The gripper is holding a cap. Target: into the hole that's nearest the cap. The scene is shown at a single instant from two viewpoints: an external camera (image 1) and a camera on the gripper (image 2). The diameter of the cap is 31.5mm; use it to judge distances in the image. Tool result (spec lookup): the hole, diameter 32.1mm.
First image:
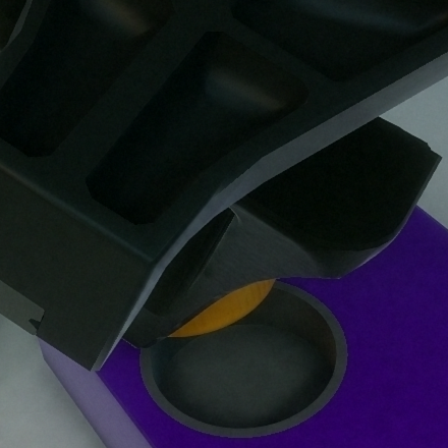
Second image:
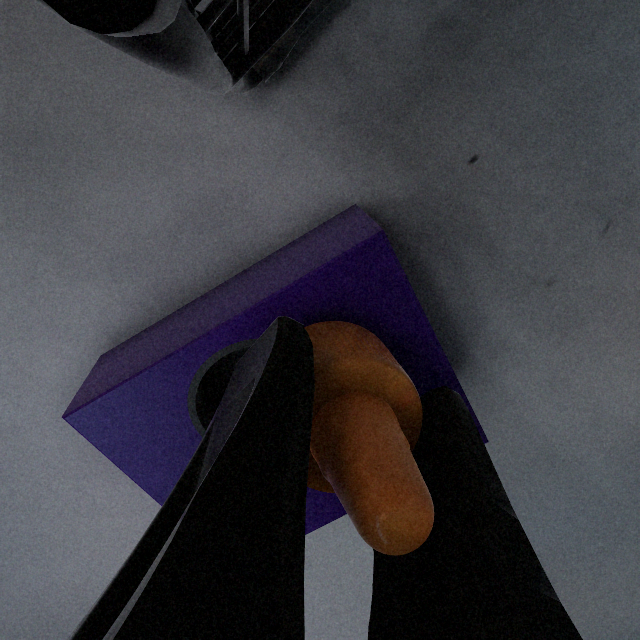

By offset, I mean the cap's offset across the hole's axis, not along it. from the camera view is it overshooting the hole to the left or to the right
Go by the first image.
to the left
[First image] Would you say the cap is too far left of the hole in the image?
Yes
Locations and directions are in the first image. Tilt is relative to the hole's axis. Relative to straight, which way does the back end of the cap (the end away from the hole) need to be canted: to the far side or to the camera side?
Camera side
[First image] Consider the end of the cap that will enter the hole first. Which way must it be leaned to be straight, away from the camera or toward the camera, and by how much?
Away from the camera, 5°
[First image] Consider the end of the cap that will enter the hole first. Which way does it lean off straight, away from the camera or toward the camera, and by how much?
Toward the camera, 5°
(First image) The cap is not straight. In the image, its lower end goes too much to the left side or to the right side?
right
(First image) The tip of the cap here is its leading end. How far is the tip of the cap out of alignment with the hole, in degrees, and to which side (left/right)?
7 degrees, right
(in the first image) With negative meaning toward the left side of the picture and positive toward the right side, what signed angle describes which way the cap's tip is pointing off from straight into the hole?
+7°
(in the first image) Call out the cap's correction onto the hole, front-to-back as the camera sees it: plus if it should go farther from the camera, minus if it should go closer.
-15.4 mm
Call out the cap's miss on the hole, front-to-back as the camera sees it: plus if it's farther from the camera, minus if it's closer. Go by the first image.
+15.4 mm
